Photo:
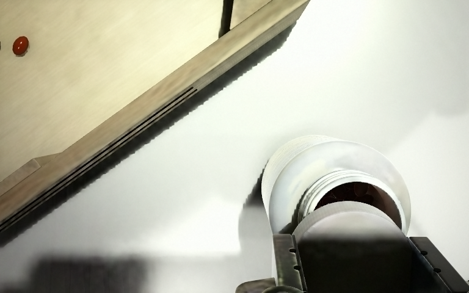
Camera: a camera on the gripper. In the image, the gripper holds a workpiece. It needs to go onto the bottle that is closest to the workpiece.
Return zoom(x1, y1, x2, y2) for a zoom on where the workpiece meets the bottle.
zoom(240, 83, 450, 293)
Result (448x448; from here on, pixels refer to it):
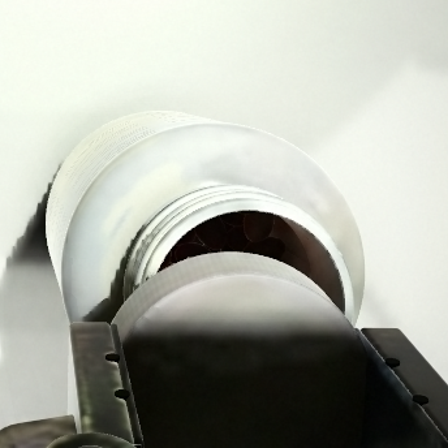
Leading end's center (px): (225, 374)
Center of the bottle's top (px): (247, 306)
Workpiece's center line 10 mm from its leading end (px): (239, 400)
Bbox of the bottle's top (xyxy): [140, 201, 354, 411]
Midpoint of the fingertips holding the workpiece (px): (226, 383)
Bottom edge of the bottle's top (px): (245, 413)
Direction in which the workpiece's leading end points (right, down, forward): [0.01, -0.16, 0.99]
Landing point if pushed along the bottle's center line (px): (220, 367)

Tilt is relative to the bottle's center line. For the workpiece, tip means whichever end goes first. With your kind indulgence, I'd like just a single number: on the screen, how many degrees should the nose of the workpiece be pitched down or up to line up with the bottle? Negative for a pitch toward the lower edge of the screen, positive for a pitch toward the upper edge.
-5°

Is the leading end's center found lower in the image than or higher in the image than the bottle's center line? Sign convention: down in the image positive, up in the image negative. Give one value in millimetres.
+9.9

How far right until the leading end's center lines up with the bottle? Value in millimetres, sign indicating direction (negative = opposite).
+4.2
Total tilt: 6°
